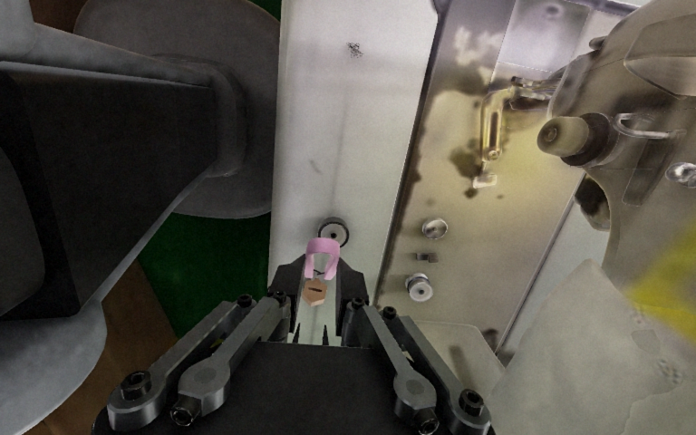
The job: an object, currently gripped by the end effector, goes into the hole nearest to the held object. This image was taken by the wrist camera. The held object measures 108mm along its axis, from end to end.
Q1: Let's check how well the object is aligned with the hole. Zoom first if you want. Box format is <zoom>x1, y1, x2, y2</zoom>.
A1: <zoom>270, 220, 370, 320</zoom>
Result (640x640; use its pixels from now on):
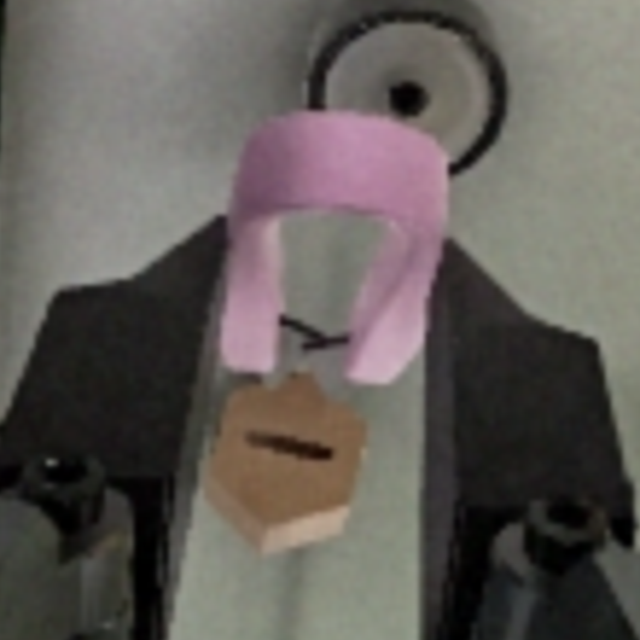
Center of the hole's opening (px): (289, 446)
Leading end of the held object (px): (302, 392)
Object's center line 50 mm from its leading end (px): (319, 311)
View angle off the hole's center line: 20 degrees
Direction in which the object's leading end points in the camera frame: [-0.14, 0.40, 0.90]
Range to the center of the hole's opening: 29.2 cm
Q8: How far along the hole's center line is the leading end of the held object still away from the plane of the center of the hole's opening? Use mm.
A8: Can't tell exactly at this size: about 11 to 42 mm. A closer look would help.
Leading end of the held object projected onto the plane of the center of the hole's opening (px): (284, 471)
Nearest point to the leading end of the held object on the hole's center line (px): (307, 365)
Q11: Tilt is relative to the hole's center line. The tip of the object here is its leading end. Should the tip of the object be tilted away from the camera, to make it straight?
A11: No
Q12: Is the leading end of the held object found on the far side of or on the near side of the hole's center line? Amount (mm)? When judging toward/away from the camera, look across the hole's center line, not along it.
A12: Near side, 4.2 mm
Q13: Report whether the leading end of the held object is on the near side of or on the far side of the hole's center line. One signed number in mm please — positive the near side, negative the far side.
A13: 4.2
